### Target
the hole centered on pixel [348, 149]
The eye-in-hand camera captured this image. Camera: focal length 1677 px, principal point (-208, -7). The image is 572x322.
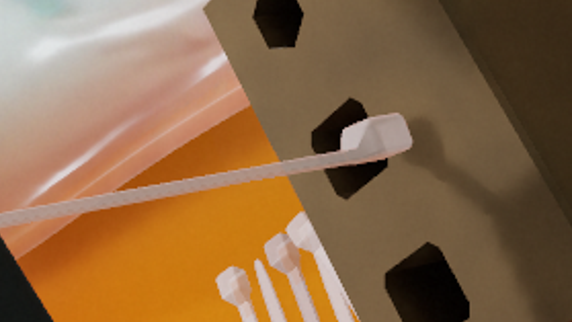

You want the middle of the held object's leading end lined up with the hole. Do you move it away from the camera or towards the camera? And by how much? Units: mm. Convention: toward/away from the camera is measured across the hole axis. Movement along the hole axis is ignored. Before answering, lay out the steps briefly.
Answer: Leading end at (395, 135), hole at (348, 149)
Gap along the axis ≈ 1.5 mm
Pushed straight in, it lands at (408, 133)
Its miss has a component of 62.2 px towards the camera
Scale that way ≈ 8.27 px/mm
Offset = 62.2 / 8.27 = 7.5 mm
Final answer: Away, 7.5 mm
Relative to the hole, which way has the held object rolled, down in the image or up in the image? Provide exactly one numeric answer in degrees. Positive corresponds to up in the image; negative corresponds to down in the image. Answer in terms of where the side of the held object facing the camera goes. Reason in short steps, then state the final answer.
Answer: Across its leading end, its midline runs from (389, 117) to (402, 153)
Matched to the hole, that would run from (386, 119) to (404, 151)
So it's rolled about 13° down in the image
Final answer: -13
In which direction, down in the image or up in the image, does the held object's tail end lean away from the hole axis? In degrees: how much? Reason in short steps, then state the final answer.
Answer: Leading end at (395, 135)
30 mm back along its center line: (106, 187)
If it were straight, that would be at (104, 185)
The difference has a component of 1.7 px down in the image
At about 13.1 px/mm, that's 1.7 / 13.1 = 0.1 mm
Its tail end leans asin(0.1 / 30) = 0° that way
Final answer: 0°
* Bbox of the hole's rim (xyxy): [306, 92, 393, 204]
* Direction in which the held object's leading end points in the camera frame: [0.90, -0.10, 0.43]
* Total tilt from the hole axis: 1°
